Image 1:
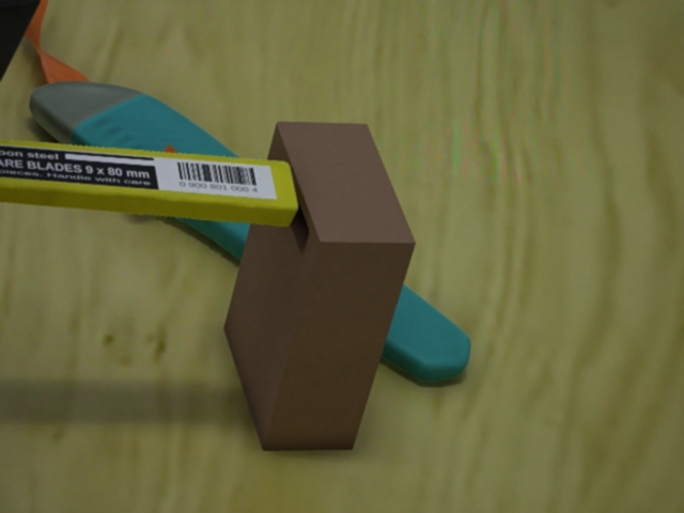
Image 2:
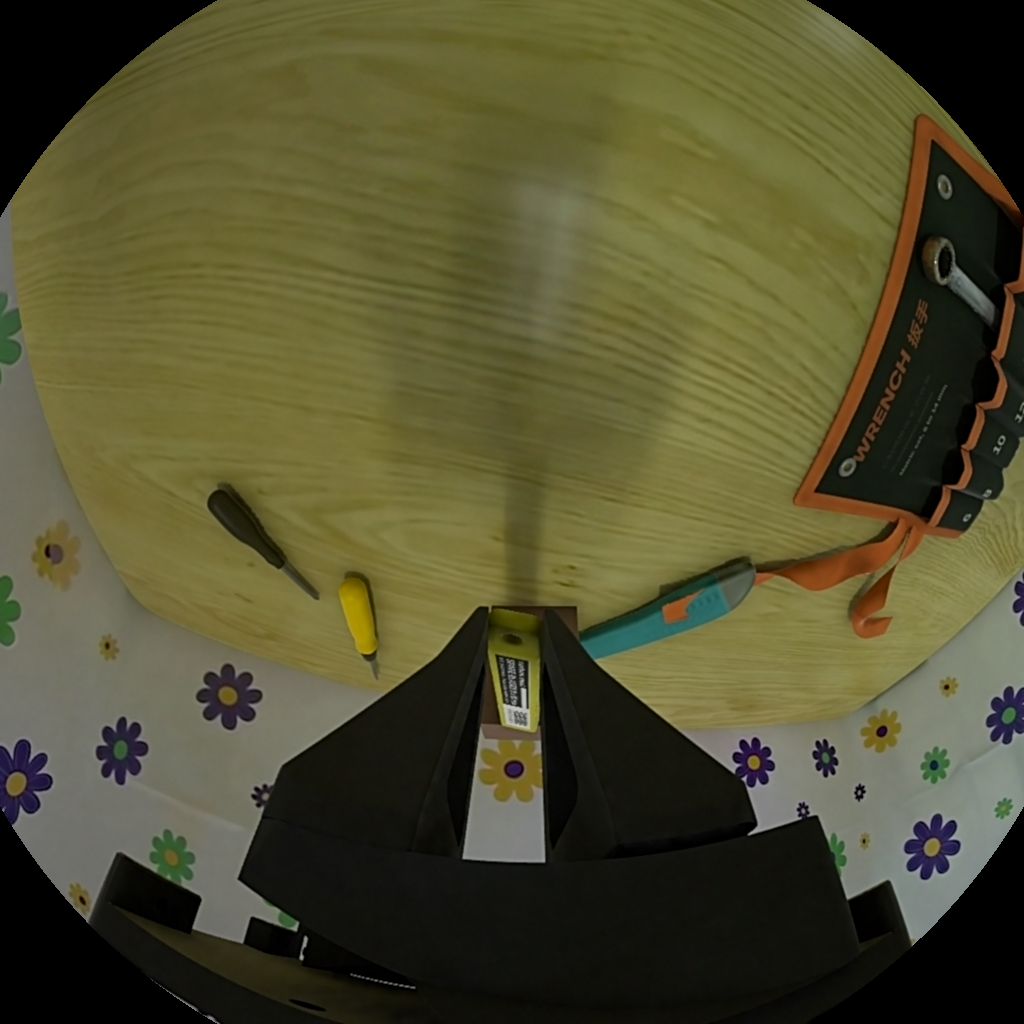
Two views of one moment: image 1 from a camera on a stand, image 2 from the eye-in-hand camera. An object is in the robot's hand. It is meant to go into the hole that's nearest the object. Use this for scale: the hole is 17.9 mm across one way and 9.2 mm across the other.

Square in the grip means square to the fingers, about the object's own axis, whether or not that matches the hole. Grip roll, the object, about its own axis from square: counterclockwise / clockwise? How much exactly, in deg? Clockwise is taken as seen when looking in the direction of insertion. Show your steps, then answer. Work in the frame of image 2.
Across its leading end, its midline runs from x=503, y=718 to x=537, y=725
Square in the fingers, that would run from x=503, y=721 to x=537, y=722
So it's rolled about 12° clockwise
Answer: clockwise, 12°

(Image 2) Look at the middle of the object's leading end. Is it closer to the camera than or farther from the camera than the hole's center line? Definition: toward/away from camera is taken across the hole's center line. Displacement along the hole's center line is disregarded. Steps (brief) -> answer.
Image 2: leading end at x=520, y=722, hole at x=515, y=710
Image 1: leading end at x=290, y=194, hole at x=298, y=222
Let g be the gap along the axis, d the offset away from image 2's camera, and s the offset to the right in image 2
s ≈ 1.6 mm
In image 2 it looks -6.1 mm out along the axis: 0.36 g + 0.93 d - 0.01 s = -6.1
In image 1 it looks 2.1 mm out along the axis: 0.95 g + 0.16 d + 0.27 s = 2.1
Solving: g = 3.1 mm, d = -7.7 mm
Answer: closer

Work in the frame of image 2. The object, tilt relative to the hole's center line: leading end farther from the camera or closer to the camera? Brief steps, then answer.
If it were straight, the object would be seen about 19° from end-on
It's seen about 16° from end-on
Its back end leans 19 - 16 = 3° closer to the camera, so its leading end points farther from the camera
Answer: farther

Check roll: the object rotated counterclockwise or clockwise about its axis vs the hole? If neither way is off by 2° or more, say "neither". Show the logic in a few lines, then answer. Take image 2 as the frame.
Across its leading end, its midline runs from x=503, y=718 to x=537, y=725
Matched to the hole, that would run from x=503, y=721 to x=537, y=722
So it's rolled about 11° clockwise
Answer: clockwise
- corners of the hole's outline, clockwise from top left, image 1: x=293, y=187, x=309, y=231, x=302, y=258, x=286, y=214
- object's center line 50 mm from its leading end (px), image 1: x=107, y=179
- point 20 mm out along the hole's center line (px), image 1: x=225, y=221
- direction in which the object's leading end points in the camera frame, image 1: [0.93, 0.07, 0.36]
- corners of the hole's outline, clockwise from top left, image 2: x=498, y=701, x=534, y=702, x=533, y=719, x=497, y=718
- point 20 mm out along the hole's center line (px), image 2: x=514, y=695
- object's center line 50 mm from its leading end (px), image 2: x=518, y=687
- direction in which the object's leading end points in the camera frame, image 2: [0.03, 0.71, 0.71]
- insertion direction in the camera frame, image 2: [0.04, 0.75, 0.66]
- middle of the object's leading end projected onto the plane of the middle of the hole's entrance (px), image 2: x=520, y=724
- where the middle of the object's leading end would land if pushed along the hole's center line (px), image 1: x=301, y=194
